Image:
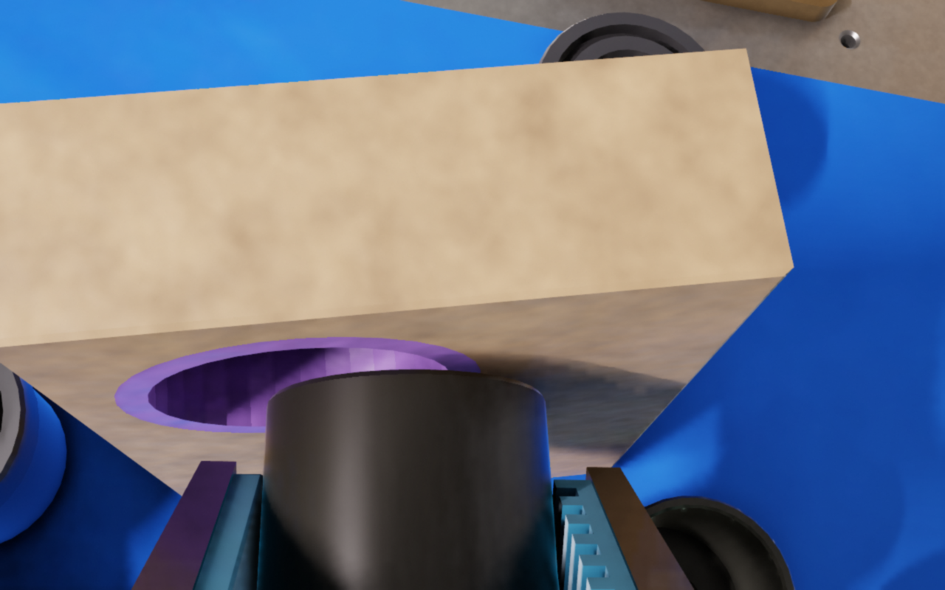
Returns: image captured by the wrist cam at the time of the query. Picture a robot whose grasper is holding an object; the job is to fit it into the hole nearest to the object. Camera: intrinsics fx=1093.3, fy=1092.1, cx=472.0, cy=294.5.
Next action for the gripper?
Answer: Swing the object's rear end 4.6 degrees right, pivoting on its leading end. Shift the object 11 mm left. Then slide it straight in.

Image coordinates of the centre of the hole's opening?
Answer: (302, 391)

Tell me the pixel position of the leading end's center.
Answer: (407, 402)

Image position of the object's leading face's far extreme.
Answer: (403, 429)

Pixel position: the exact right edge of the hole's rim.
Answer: (450, 379)

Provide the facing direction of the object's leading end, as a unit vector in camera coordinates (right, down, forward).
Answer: [-0.03, -0.95, 0.31]

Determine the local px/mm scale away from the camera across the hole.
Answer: 2.4

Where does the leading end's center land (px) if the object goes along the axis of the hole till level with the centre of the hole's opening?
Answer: (405, 381)

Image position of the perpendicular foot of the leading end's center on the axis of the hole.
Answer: (303, 412)
